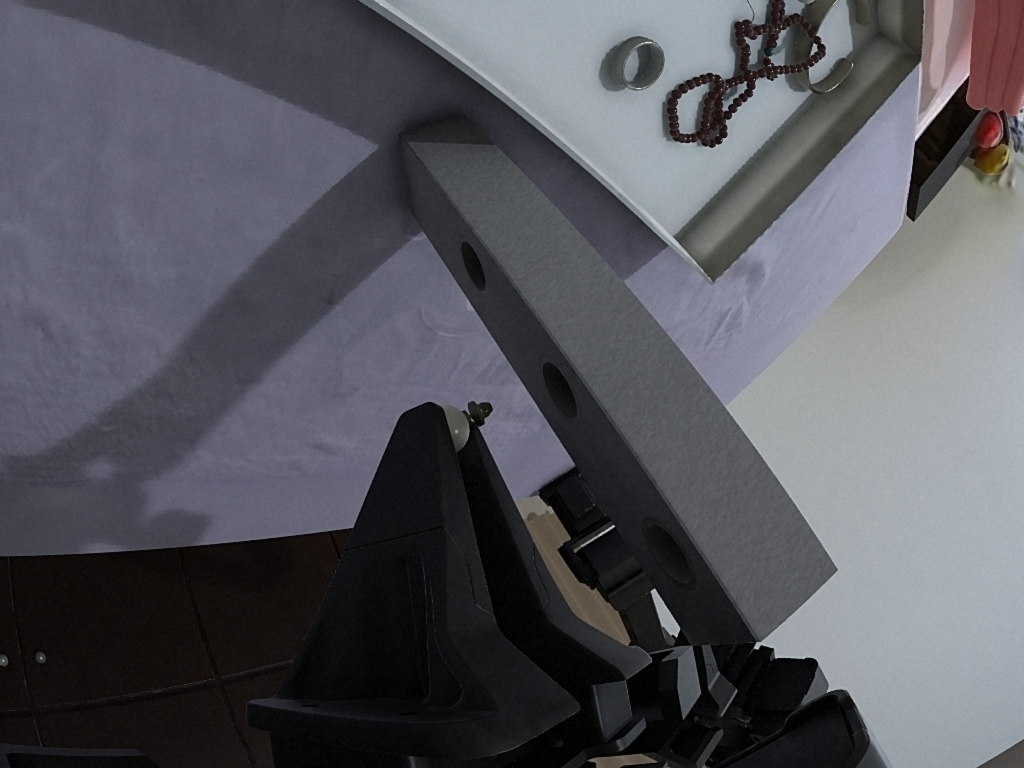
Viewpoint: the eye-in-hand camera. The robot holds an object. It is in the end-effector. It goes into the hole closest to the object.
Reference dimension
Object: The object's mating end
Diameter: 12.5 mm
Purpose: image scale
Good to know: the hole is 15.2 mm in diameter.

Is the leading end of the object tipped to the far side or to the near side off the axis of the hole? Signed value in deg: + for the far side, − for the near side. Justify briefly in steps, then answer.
Leading end at (491, 406)
10 mm back along its center line: (457, 423)
If it were straight, that would be at (456, 423)
The difference has a component of 0.7 px to the near side
At about 0.49 px/mm, that's 0.7 / 0.49 = 1.4 mm
Its rear end leans asin(1.4 / 10) = 8° that way, so its leading end points to the far side
Final answer: +8

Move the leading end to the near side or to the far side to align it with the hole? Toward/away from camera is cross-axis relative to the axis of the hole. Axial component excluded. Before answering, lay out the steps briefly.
Leading end at (491, 406), hole at (559, 391)
Gap along the axis ≈ 13.3 mm
Pushed straight in, it lands at (535, 384)
Its miss has a component of 18.0 px to the far side
Scale that way ≈ 1.25 px/mm
Offset = 18.0 / 1.25 = 14.4 mm
Final answer: near side

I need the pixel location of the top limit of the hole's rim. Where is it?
(545, 362)

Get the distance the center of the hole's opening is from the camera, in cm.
11.7 cm

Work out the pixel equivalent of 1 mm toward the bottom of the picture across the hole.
4.3

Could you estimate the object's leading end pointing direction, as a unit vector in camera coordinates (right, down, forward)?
[0.83, -0.40, 0.38]
